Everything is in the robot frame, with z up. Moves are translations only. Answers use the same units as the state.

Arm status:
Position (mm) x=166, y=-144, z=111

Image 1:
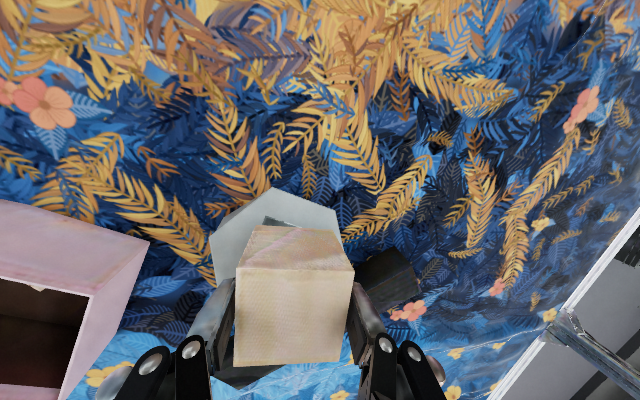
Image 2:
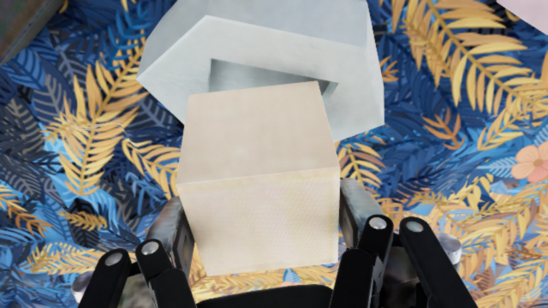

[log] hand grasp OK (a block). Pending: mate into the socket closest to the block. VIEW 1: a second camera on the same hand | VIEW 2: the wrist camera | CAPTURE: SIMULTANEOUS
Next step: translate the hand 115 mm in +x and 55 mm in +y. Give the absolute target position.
x=281, y=-89, z=111
